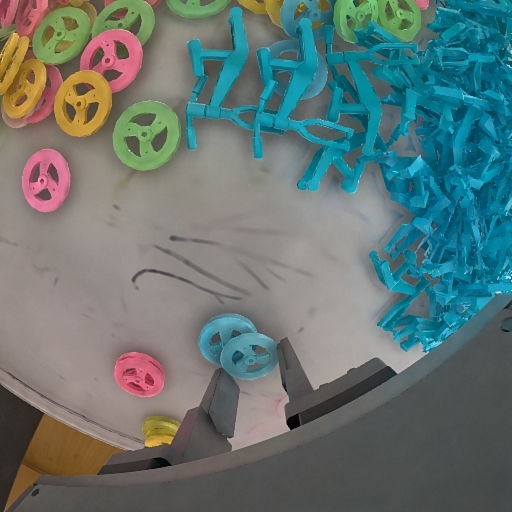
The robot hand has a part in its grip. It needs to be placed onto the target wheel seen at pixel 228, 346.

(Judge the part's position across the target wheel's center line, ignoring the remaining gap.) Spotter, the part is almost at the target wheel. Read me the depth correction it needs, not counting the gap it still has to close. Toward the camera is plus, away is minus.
+7.1 mm
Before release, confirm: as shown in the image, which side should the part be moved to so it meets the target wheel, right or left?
Left
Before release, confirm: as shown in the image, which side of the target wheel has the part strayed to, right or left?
Right
